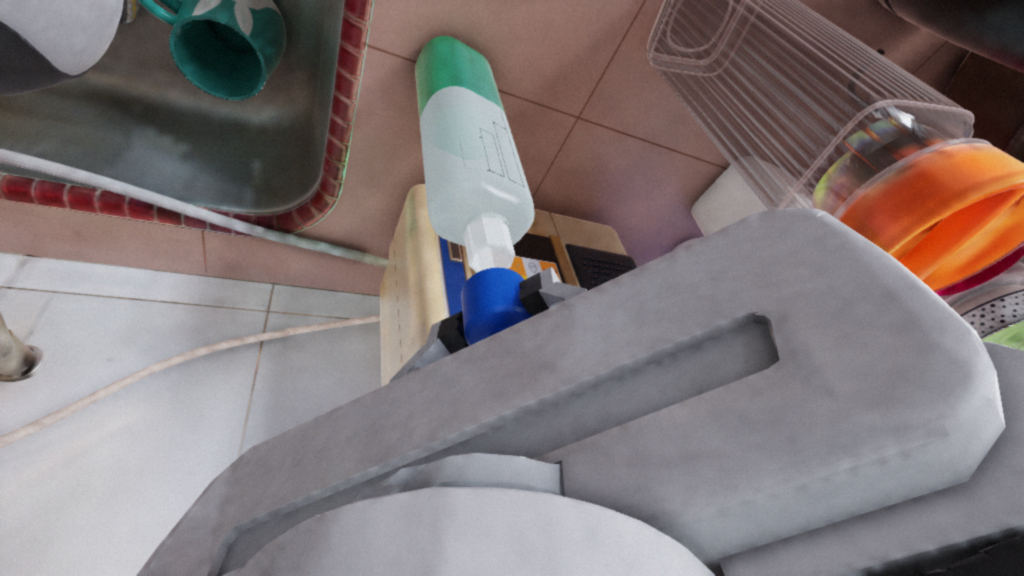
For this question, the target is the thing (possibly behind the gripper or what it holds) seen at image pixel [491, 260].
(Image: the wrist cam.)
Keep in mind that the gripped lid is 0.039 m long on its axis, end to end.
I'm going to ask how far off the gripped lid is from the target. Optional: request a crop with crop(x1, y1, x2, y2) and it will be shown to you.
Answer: crop(350, 190, 560, 400)
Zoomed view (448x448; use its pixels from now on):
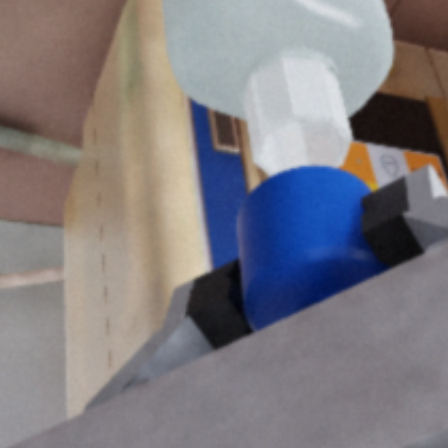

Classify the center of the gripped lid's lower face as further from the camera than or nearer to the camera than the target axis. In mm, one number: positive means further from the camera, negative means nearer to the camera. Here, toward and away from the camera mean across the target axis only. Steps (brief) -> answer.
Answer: Leading end at (308, 219), target at (302, 149)
Gap along the axis ≈ 30.2 mm
Pushed straight on, it lands at (287, 113)
Its miss has a component of 38.7 px nearer to the camera
Scale that way ≈ 3.0 px/mm
Offset = 38.7 / 3.0 = 12.9 mm
Final answer: -12.9

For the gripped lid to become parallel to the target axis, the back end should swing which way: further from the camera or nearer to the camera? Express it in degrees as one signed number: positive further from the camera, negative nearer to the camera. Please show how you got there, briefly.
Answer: If it were straight, the gripped lid would be seen about 52° from end-on
It's seen about 43° from end-on
Its back end leans 52 - 43 = 9° nearer to the camera, so its leading end points further from the camera
Final answer: 9

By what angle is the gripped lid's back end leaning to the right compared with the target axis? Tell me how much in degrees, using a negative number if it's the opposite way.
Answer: -1
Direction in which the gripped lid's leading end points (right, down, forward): [-0.14, -0.66, 0.74]
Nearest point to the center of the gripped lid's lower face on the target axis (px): (324, 253)
